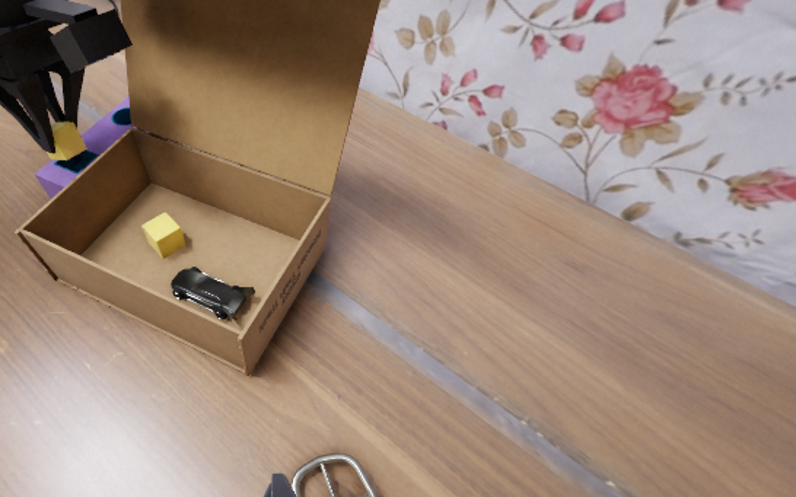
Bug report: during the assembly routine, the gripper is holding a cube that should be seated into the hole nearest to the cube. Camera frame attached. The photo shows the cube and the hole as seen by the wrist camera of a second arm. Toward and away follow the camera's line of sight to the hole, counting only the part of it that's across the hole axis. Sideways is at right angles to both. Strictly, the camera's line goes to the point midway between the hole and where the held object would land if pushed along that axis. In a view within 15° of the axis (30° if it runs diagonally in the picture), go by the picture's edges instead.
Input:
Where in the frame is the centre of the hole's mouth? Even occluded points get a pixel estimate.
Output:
(76, 159)
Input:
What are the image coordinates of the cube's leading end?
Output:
(69, 154)
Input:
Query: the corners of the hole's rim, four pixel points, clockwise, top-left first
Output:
(55, 163), (75, 146), (97, 155), (77, 172)
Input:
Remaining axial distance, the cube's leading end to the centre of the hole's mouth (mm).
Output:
8.3 mm
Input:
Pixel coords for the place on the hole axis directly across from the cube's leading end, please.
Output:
(72, 152)
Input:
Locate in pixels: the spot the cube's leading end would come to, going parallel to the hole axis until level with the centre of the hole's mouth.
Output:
(73, 161)
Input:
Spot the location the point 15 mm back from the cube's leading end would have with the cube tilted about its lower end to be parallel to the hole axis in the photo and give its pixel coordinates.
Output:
(61, 140)
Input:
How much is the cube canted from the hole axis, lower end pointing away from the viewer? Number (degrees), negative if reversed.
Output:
-20
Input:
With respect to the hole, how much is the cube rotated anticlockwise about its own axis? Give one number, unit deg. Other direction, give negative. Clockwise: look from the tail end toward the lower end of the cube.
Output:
-1
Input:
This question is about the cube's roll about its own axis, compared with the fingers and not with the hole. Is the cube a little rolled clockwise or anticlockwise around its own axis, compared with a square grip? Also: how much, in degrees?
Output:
0 degrees
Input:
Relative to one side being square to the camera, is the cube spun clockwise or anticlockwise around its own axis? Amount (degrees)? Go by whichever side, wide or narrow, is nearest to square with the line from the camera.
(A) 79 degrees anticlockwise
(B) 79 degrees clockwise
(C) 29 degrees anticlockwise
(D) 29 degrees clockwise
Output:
C
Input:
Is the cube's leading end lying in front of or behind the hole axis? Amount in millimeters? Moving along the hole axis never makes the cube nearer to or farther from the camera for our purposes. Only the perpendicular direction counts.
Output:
Unclear from this view: somewhere between 10.0 mm in front and 0.0 mm. A closer look or another angle would help.
